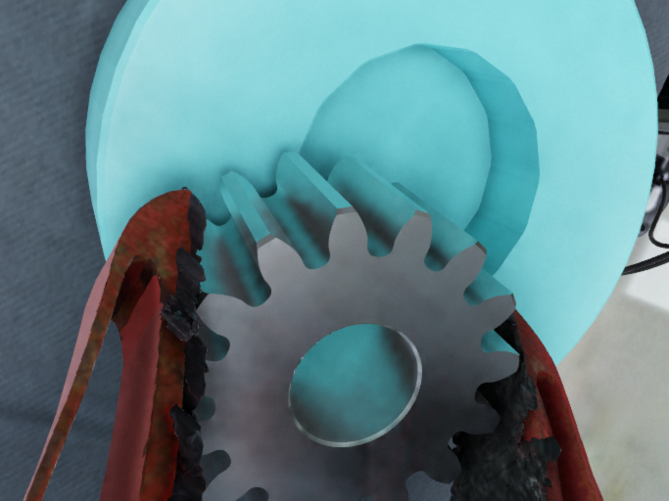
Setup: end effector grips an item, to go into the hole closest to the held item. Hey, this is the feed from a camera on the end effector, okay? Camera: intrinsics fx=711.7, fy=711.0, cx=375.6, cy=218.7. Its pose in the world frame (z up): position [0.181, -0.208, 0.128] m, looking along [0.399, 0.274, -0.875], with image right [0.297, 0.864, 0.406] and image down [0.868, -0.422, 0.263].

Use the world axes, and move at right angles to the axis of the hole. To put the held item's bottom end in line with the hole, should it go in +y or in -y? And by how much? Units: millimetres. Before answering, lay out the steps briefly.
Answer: Move right ≈ 23.2 mm, along [0.32, 0.95, 0.00]
Move down in the image ≈ -12.3 mm, along [0.95, -0.32, 0.00]
y: 23.2 × 0.95 + -12.3 × -0.32 = 26.0 mm
Answer: +y, 26.0 mm
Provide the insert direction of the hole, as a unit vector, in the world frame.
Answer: [0.00, 0.00, -1.00]
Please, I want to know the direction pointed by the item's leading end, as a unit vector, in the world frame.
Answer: [-0.02, 0.08, -1.00]
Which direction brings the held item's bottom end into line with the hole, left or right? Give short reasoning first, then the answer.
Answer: Leading end at (301, 294), hole at (425, 185)
Gap along the axis ≈ 6.4 mm
Pushed straight in, it lands at (288, 279)
Its miss has a component of 138.7 px left
Scale that way ≈ 5.99 px/mm
Offset = 138.7 / 5.99 = 23.2 mm
Answer: Right
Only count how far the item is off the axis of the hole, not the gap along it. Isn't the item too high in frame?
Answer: No
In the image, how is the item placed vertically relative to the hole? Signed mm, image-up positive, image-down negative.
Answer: -12.3 mm
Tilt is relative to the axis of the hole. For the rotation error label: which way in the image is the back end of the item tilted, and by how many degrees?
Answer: Left, 4°
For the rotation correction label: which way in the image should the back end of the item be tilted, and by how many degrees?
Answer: Right, 4°
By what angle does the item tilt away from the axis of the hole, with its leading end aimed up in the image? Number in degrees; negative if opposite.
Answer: 3
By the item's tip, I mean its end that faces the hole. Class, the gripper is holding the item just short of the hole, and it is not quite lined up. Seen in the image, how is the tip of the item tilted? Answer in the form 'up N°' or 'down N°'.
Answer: up 3°
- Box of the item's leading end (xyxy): [148, 152, 434, 421]
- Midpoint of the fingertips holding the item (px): (338, 276)
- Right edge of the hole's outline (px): (539, 172)
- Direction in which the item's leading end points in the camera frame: [-0.34, -0.32, 0.89]
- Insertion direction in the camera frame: [-0.41, -0.26, 0.88]
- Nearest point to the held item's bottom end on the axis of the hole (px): (444, 195)
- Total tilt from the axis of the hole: 5 degrees
